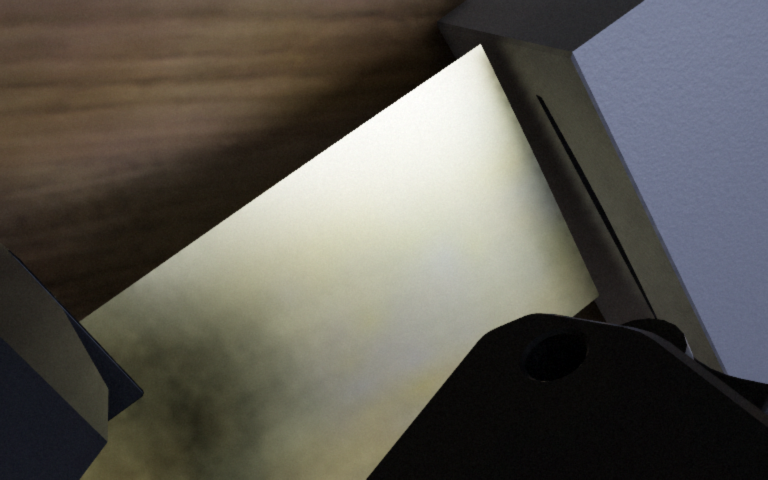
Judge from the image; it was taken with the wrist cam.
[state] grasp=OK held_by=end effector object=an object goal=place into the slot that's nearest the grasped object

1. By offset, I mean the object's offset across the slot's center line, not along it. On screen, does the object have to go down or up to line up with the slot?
Down
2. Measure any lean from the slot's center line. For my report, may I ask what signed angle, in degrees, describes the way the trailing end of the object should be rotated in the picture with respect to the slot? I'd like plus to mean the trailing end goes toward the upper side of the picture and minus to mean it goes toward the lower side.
+2°
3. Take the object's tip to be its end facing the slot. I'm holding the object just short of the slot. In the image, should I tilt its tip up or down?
Down
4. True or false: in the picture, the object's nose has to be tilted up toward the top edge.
False
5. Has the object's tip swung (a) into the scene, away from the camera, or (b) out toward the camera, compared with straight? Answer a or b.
a
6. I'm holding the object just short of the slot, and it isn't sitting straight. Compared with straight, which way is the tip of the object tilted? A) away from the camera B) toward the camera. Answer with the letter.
A
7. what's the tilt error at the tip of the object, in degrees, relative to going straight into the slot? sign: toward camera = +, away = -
-9°
